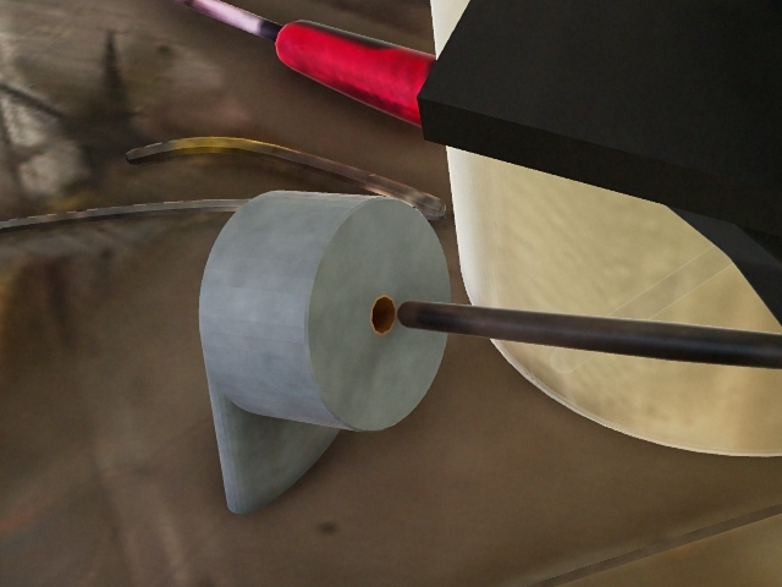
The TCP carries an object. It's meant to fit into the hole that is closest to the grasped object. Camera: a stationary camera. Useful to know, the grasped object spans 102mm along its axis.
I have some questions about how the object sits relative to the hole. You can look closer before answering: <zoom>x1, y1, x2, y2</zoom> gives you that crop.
<zoom>340, 190, 550, 400</zoom>
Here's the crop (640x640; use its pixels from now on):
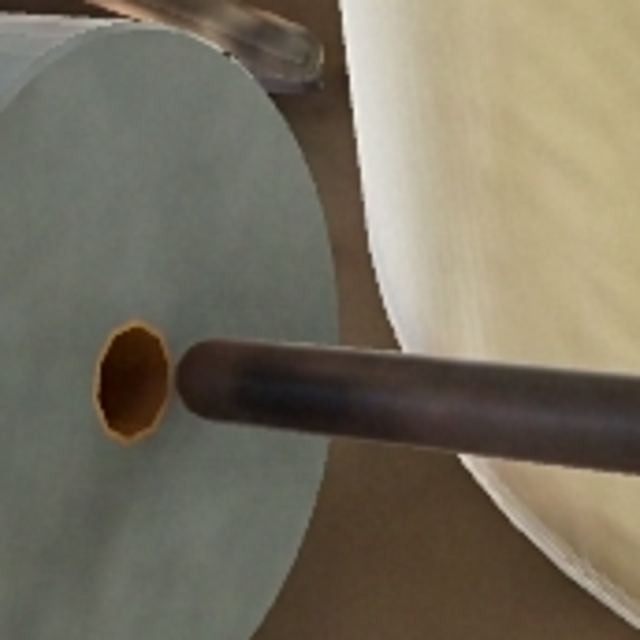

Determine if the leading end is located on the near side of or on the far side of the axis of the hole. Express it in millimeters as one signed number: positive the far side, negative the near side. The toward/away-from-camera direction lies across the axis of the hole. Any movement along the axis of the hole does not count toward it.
3.3

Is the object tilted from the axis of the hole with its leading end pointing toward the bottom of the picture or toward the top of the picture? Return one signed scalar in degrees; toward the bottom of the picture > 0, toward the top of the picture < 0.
1

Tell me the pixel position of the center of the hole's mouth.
[133, 382]

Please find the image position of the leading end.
[182, 376]

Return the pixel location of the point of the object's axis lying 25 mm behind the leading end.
[542, 410]

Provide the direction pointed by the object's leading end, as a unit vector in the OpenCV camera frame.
[-0.78, -0.07, 0.62]

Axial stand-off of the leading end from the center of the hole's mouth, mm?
1.0 mm

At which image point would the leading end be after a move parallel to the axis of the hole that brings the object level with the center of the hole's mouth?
[168, 374]

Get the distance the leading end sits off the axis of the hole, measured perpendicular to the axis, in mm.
3.3 mm
